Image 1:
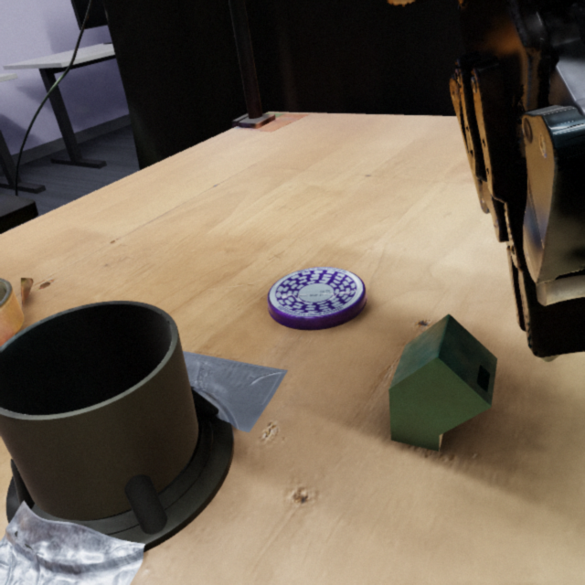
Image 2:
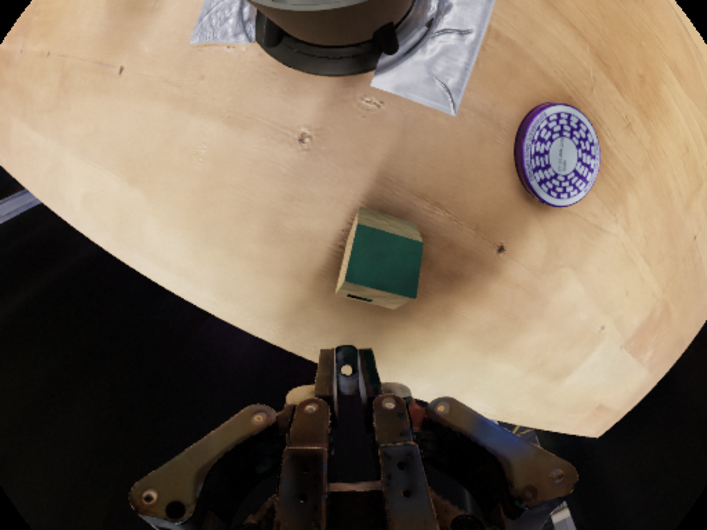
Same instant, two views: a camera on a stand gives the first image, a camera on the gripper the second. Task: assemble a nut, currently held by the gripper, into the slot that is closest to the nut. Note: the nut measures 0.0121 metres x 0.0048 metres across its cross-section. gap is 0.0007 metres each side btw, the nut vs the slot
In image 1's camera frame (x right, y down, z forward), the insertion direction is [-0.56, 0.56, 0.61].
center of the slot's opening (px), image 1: (483,378)
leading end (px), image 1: (538,355)
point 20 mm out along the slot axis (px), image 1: (522,355)
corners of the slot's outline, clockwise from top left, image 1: (479,363), (490,373), (487,393), (476,383)
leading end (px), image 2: (345,345)
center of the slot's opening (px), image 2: (359,298)
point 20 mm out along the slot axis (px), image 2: (351,335)
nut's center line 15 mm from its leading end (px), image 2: (346,374)
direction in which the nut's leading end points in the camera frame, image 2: [-0.05, -0.95, 0.32]
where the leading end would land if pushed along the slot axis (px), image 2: (355,298)
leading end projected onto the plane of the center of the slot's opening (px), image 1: (487,384)
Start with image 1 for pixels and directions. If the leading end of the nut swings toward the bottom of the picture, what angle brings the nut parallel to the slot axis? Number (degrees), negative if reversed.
-8.2
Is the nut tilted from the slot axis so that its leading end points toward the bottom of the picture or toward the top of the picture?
down
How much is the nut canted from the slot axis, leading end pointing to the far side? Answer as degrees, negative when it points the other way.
-12.3
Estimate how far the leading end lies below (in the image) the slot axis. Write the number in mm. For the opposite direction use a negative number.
3.2
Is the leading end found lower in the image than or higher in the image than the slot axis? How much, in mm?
3.2 mm lower
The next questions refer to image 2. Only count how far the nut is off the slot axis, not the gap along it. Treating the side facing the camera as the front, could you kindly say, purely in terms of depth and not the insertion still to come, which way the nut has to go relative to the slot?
Toward the front
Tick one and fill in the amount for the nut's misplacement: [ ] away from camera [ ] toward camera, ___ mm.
Away from camera, 2.2 mm
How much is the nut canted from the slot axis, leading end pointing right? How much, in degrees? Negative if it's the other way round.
-14.7
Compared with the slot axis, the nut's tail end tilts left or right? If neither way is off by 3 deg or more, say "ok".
right
